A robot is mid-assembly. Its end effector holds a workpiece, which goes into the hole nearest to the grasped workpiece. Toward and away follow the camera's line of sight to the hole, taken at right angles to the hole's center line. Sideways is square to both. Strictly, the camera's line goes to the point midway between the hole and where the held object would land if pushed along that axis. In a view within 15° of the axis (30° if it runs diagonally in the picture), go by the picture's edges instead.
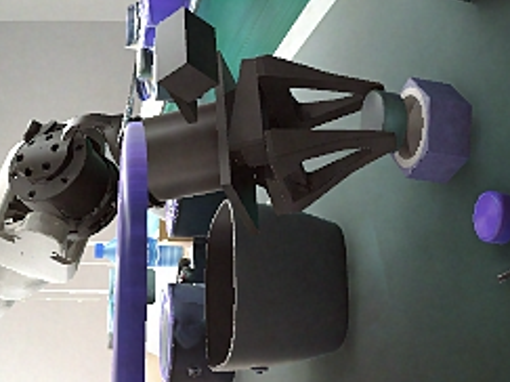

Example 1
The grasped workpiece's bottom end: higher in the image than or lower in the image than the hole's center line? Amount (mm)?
Higher, 1.0 mm
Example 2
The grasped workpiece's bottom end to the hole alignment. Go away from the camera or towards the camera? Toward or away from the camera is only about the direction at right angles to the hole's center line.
Towards
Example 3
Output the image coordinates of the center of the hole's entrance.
x=408, y=127
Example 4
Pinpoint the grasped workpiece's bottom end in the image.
x=393, y=123
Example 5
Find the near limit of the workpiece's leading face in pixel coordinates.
x=407, y=125
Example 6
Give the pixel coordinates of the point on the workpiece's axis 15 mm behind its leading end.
x=371, y=120
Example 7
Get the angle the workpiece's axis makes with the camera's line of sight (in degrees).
65 deg
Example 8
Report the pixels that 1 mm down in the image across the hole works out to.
1.7
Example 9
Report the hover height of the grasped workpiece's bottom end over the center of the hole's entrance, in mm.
1.1 mm
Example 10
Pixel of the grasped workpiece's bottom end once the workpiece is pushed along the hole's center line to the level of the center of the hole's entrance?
x=395, y=123
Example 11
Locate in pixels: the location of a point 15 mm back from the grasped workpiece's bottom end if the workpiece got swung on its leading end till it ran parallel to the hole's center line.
x=371, y=120
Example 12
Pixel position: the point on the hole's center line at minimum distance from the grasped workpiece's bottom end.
x=406, y=126
